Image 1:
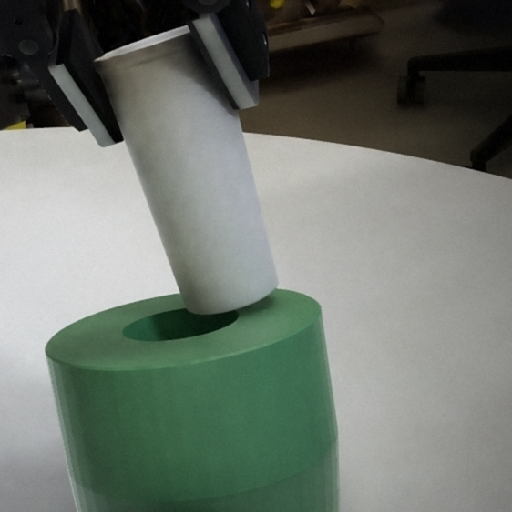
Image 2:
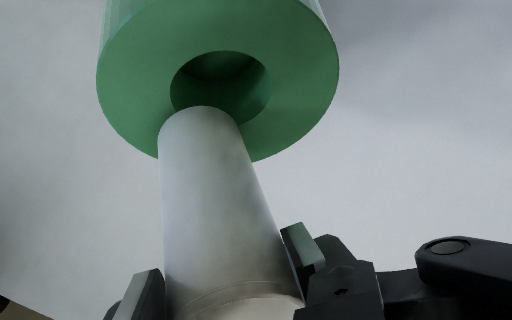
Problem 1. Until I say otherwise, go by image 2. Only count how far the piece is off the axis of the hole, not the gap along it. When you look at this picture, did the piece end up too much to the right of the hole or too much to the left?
left
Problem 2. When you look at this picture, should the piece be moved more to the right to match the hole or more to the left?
right
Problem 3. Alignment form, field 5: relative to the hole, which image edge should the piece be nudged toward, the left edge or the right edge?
Right edge
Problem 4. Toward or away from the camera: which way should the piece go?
Toward the camera
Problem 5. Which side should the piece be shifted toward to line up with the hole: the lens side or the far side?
the lens side
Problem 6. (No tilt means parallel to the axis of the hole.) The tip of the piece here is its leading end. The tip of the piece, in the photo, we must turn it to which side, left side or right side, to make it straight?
right
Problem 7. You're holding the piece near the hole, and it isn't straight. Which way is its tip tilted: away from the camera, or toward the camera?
away
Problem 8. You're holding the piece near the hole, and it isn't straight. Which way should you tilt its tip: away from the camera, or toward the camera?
toward
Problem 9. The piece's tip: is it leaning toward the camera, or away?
away
